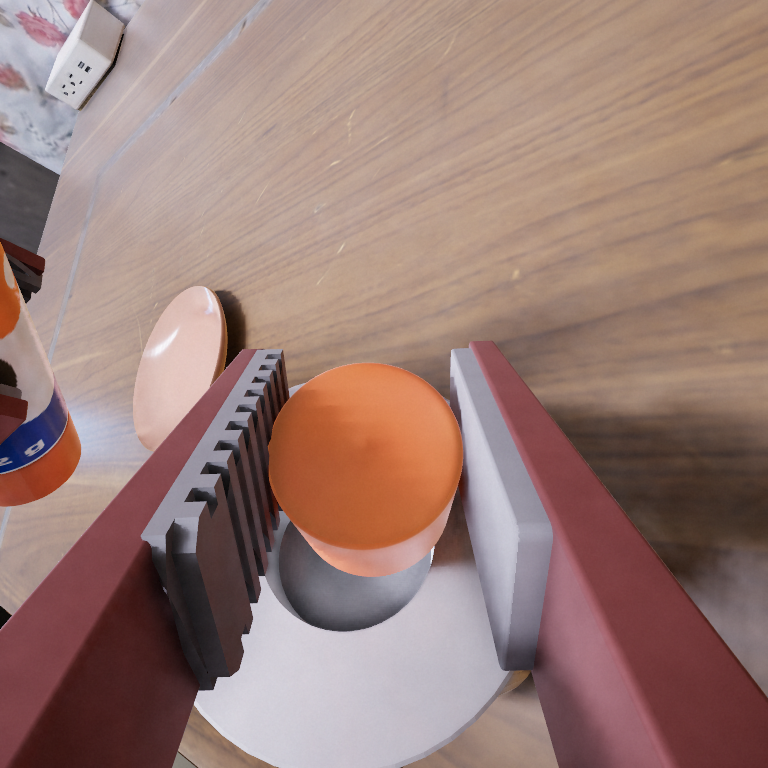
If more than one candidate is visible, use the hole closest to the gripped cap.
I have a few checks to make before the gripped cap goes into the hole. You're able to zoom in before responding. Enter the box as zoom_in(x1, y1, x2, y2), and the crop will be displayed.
zoom_in(190, 380, 540, 730)
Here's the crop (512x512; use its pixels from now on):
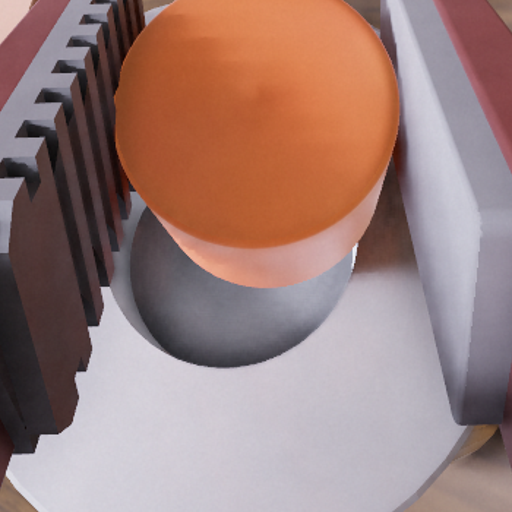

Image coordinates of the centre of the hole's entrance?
x=229, y=225

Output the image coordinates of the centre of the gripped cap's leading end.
x=268, y=168

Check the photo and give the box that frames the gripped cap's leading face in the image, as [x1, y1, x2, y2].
[157, 66, 380, 288]

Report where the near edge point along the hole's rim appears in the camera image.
x=265, y=361

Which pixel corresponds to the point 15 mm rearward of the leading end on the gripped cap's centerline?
x=260, y=128

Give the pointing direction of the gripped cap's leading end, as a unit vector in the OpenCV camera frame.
[0.03, 0.48, 0.88]

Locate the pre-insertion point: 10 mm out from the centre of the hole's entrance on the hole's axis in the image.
x=220, y=201

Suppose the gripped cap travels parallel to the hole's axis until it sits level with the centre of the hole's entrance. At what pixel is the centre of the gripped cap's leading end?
x=270, y=180

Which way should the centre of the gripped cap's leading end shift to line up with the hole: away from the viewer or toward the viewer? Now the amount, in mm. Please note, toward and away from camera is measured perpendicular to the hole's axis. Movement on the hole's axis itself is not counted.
Toward, 4 mm

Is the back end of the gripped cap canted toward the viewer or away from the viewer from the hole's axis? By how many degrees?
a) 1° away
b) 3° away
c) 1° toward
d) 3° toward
d

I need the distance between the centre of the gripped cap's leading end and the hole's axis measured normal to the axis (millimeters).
7 mm
